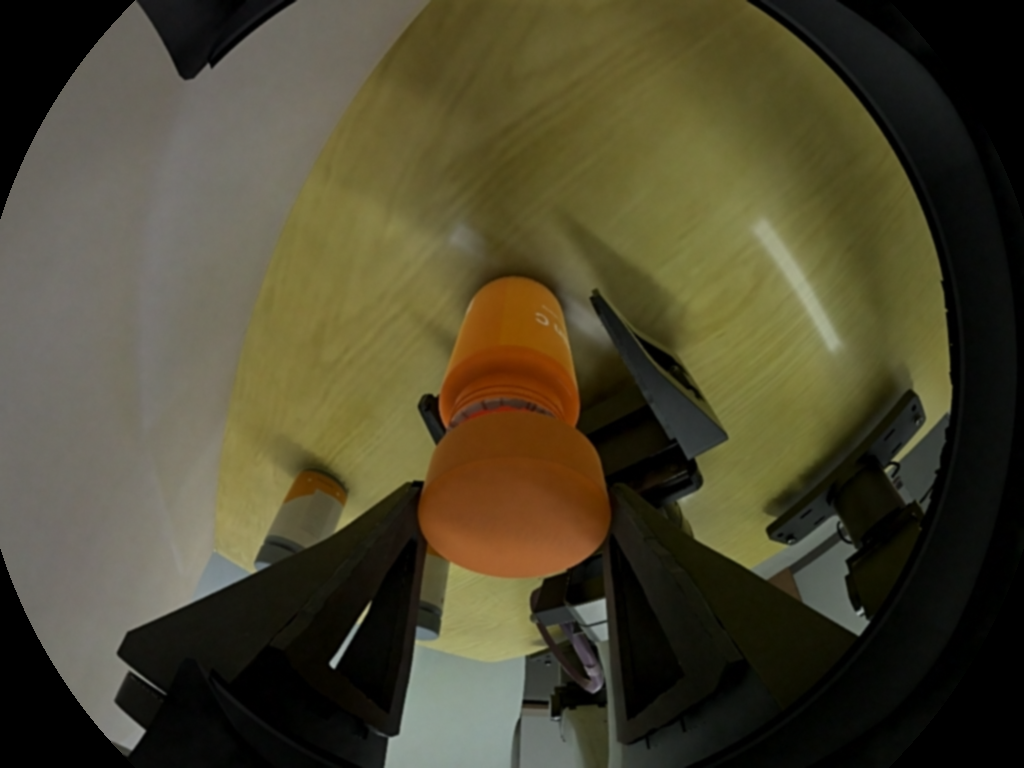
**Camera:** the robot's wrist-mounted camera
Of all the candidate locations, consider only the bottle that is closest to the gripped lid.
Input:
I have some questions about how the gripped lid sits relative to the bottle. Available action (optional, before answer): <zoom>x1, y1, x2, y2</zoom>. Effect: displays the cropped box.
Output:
<zoom>360, 280, 660, 580</zoom>
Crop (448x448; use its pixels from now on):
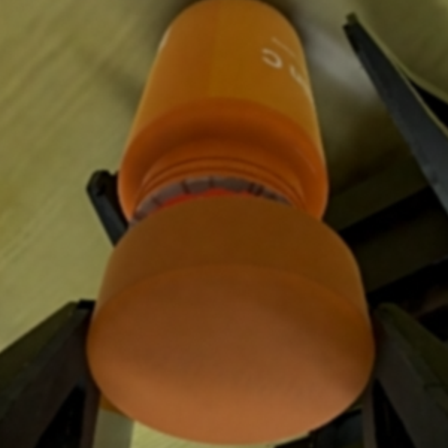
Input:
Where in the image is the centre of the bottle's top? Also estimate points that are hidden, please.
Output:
[219, 251]
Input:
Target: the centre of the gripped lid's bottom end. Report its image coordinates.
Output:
[231, 301]
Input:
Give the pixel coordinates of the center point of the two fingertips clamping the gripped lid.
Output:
[231, 332]
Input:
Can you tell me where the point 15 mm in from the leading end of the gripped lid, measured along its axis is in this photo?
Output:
[230, 360]
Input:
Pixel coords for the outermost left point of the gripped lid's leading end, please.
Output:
[104, 293]
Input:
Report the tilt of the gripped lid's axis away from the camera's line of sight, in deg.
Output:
45°
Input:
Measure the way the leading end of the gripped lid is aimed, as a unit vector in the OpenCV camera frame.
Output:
[0.02, -0.49, 0.87]
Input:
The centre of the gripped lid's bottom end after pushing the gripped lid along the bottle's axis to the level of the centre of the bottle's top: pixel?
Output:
[233, 246]
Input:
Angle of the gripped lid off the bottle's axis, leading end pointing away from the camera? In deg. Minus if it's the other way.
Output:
5
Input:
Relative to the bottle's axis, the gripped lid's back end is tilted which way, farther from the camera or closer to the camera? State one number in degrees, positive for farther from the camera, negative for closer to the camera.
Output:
-5
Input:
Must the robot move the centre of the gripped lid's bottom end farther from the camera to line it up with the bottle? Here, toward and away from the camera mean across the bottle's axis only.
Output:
Yes
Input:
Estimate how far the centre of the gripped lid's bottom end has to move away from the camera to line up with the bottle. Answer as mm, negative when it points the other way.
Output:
2
